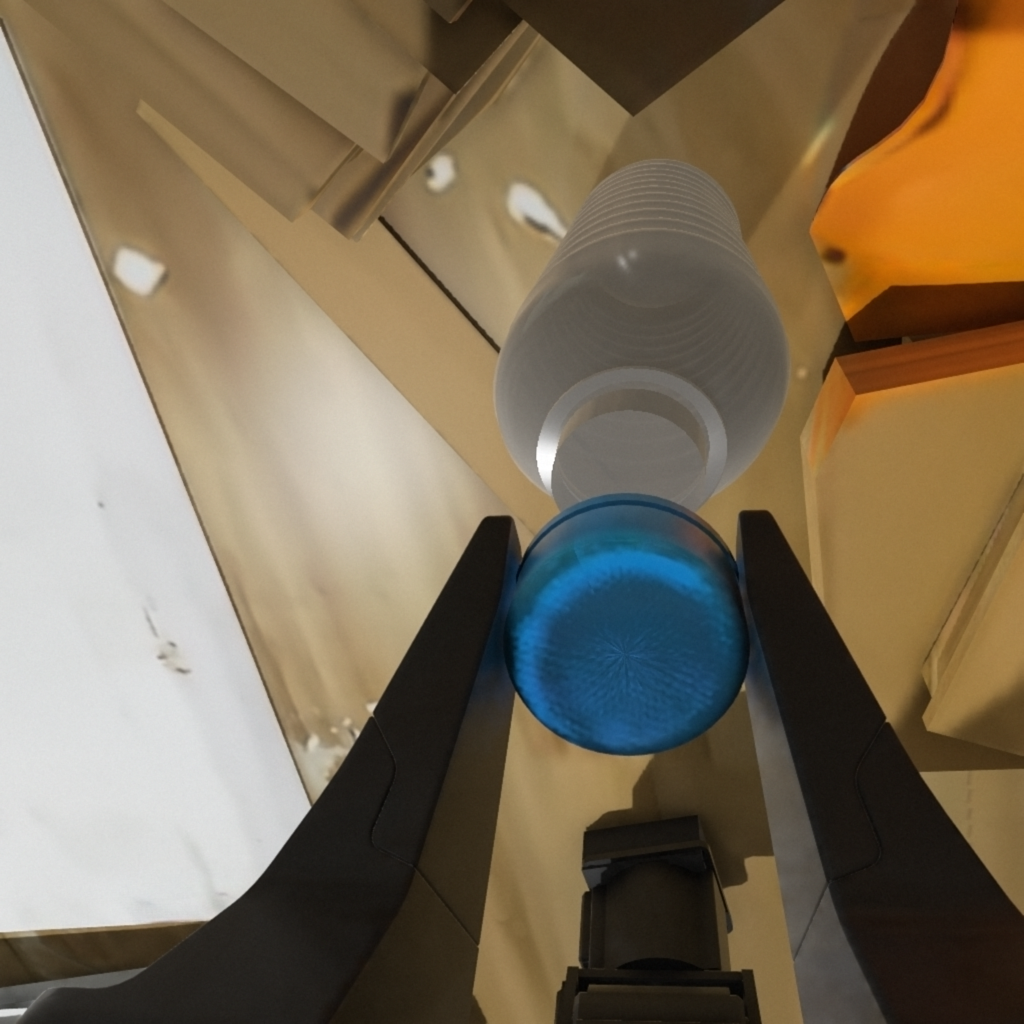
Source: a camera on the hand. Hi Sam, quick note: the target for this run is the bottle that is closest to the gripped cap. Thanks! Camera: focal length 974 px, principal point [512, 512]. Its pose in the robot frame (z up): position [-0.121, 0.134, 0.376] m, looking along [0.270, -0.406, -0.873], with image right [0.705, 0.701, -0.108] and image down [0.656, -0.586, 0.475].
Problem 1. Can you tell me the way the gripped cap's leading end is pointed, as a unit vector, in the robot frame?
[0.12, -0.10, -0.99]

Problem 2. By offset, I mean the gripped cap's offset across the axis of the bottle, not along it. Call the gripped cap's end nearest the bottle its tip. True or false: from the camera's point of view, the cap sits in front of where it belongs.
False

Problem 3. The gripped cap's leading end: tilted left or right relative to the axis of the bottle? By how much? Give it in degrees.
0.6 degrees right

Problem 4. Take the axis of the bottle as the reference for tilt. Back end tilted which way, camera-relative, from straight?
Toward the camera.

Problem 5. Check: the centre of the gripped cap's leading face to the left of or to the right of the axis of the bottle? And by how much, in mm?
0 mm

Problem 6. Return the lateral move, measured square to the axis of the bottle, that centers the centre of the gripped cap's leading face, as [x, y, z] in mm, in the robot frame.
[-1.5, 1.2, 0.0]

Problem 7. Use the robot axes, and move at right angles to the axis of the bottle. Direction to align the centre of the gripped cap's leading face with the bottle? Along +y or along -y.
+y

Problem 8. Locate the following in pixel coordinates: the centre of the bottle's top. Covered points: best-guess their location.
[627, 481]

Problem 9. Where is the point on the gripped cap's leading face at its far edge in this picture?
[626, 701]

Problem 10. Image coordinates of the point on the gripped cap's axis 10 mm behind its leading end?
[626, 632]

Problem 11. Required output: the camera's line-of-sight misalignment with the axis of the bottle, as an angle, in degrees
26.6

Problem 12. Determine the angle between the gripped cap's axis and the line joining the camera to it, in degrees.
24.4

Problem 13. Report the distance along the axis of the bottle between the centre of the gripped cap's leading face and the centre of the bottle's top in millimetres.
34 mm

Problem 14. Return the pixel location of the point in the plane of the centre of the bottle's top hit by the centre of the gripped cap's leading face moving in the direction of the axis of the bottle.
[628, 491]

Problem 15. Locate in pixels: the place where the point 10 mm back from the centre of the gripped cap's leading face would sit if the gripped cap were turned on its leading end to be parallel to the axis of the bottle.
[627, 643]

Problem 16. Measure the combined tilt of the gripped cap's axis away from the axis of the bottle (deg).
9.2
